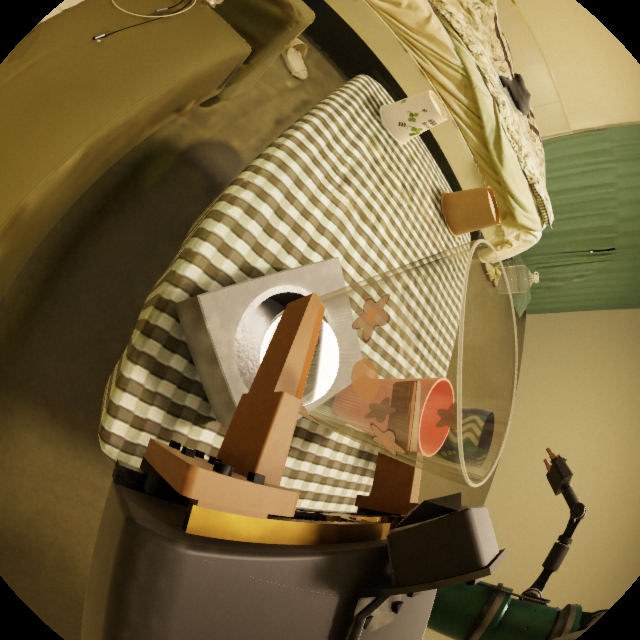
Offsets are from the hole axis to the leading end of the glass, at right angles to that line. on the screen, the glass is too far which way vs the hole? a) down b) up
a
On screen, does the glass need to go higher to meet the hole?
Yes
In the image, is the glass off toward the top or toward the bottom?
Bottom
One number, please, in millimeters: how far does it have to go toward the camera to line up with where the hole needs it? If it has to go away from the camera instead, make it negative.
-5.0 mm
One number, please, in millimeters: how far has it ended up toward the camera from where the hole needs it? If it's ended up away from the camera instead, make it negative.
+5.0 mm
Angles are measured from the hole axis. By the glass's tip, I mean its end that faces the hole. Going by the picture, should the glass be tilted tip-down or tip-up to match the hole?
tip-up
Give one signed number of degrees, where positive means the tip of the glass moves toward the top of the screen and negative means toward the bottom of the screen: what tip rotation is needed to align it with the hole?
3
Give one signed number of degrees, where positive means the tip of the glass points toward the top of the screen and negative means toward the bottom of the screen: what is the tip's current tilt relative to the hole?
-3
